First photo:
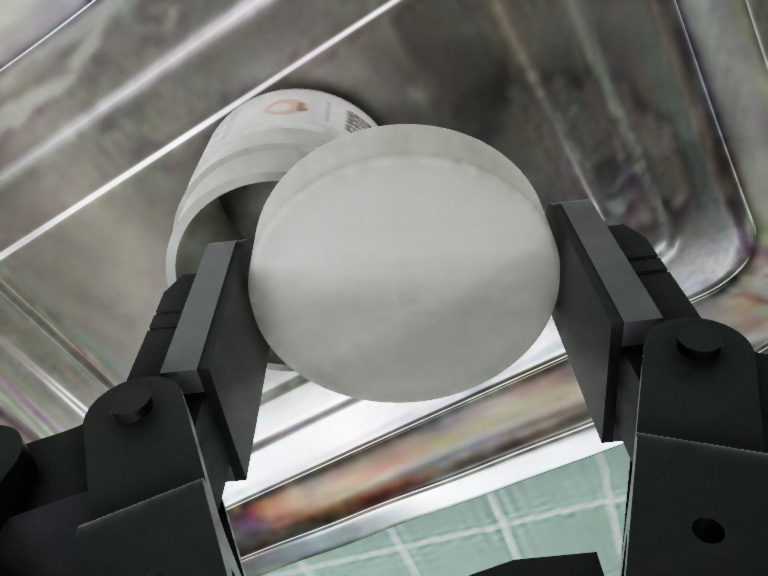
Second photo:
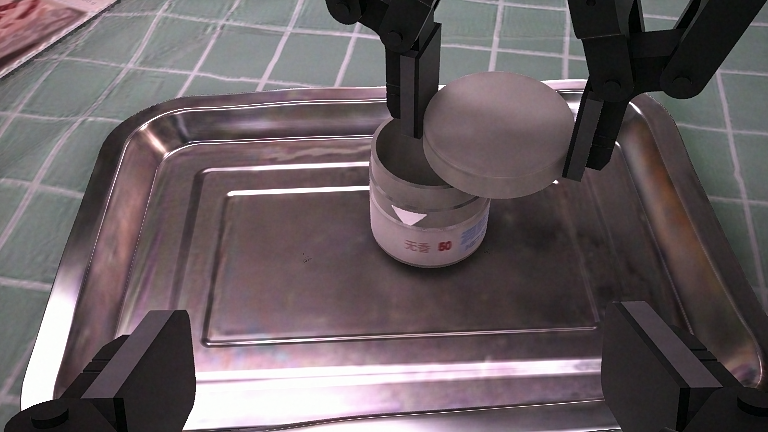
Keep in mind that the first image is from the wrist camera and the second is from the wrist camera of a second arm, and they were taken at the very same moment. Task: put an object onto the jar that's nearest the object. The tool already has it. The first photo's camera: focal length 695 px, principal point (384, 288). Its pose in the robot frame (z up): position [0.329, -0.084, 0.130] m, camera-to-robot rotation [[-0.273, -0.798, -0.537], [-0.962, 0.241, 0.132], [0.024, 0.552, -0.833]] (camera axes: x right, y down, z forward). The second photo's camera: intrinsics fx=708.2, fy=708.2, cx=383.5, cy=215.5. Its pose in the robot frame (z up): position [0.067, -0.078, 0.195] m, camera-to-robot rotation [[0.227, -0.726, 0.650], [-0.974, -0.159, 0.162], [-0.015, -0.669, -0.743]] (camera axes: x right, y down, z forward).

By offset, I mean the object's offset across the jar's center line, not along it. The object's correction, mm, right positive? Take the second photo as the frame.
-23 mm
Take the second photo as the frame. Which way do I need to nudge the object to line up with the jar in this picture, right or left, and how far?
Left, 23 mm
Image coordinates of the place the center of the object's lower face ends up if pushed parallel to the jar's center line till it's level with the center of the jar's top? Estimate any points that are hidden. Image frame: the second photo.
(494, 152)
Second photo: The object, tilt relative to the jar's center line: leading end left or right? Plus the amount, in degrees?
Right, 1°
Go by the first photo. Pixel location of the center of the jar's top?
(286, 280)
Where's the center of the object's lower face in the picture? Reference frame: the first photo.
(401, 258)
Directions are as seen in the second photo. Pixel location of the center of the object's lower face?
(496, 142)
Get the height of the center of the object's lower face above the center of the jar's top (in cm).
0.5 cm
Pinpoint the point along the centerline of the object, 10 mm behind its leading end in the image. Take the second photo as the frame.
(498, 123)
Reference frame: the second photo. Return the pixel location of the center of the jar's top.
(432, 145)
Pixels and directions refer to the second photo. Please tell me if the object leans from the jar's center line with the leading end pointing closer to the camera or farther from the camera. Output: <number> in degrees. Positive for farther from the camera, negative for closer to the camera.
4
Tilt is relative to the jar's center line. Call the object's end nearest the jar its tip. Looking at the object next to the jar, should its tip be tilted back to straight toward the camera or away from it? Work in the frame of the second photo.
Its tip should be tilted back toward the camera.
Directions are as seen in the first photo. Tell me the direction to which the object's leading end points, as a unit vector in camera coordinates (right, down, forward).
[-0.03, -0.62, 0.79]
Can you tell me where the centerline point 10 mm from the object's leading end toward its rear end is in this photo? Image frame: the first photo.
(404, 292)
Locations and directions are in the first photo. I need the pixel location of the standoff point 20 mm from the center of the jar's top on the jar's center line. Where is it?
(275, 344)
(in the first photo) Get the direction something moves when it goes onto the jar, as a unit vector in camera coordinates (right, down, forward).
[-0.02, -0.55, 0.83]
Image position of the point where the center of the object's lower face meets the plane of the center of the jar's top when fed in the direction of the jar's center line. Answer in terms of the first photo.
(400, 245)
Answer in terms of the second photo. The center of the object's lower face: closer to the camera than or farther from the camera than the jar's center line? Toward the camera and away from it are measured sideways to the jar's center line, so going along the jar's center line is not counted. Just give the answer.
Closer
